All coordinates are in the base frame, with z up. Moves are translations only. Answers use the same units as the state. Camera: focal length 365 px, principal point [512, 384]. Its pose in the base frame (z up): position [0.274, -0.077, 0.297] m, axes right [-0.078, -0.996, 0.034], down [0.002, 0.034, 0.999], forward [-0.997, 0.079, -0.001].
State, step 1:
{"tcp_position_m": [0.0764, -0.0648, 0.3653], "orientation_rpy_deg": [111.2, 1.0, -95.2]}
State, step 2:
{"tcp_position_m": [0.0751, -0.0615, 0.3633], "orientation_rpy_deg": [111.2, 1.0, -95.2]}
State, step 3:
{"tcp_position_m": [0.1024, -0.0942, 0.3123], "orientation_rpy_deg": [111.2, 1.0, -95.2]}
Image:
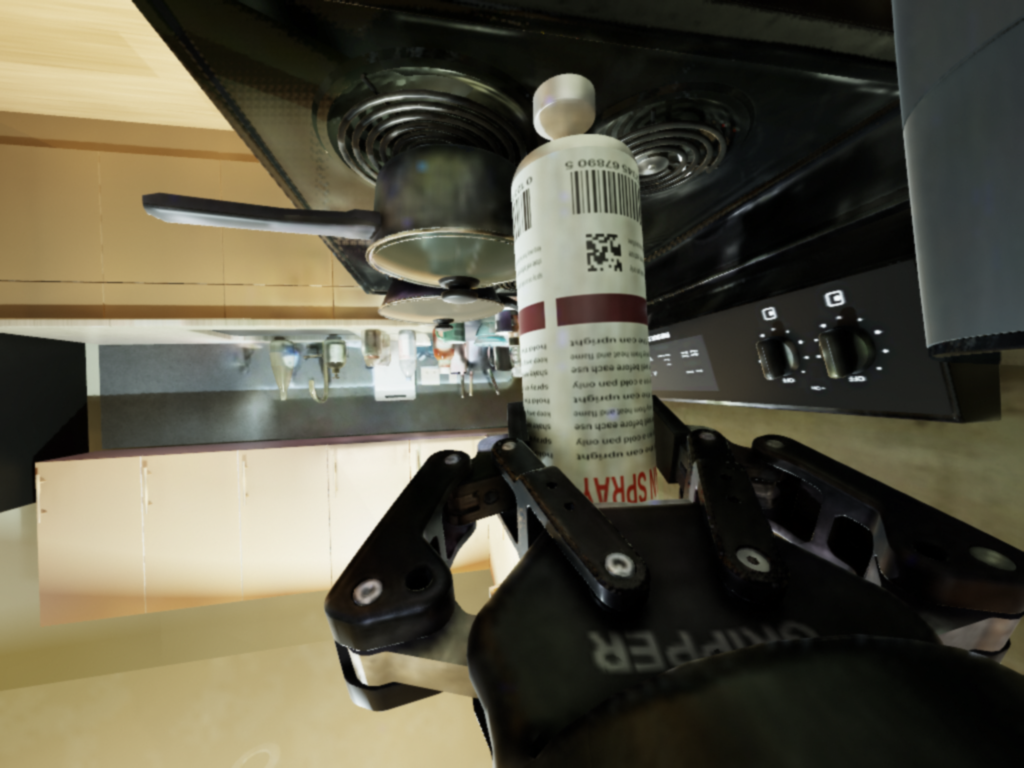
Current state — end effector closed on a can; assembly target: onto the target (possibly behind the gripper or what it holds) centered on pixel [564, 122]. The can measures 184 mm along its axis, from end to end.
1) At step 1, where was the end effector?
[0.0764, -0.0648, 0.3653]

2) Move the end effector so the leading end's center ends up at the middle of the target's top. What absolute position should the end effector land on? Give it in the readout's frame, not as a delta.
[0.1039, -0.0914, 0.2914]
